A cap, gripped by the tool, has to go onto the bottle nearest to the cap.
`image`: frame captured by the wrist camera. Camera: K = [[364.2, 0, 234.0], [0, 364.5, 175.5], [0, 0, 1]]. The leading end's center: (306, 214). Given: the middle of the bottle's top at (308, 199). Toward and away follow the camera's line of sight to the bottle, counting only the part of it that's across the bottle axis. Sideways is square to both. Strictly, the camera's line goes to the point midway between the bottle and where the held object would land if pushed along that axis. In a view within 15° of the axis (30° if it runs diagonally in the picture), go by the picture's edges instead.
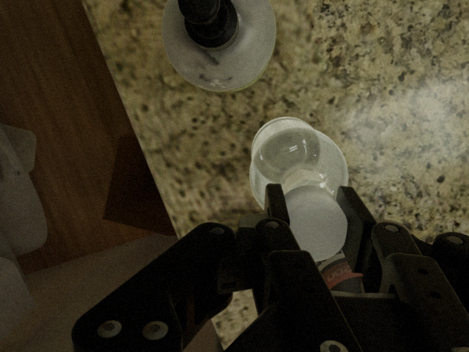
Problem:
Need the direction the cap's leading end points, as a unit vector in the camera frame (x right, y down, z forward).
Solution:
[0.02, -0.30, 0.96]
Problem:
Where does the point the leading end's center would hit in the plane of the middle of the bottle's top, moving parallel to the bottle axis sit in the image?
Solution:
(303, 206)
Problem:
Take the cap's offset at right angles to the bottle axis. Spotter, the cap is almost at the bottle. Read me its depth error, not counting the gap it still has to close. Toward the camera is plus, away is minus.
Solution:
-2 mm
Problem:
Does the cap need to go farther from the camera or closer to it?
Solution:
Closer to the camera, by 2 mm.
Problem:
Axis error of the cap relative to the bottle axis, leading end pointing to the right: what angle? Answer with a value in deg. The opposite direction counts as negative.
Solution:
-1
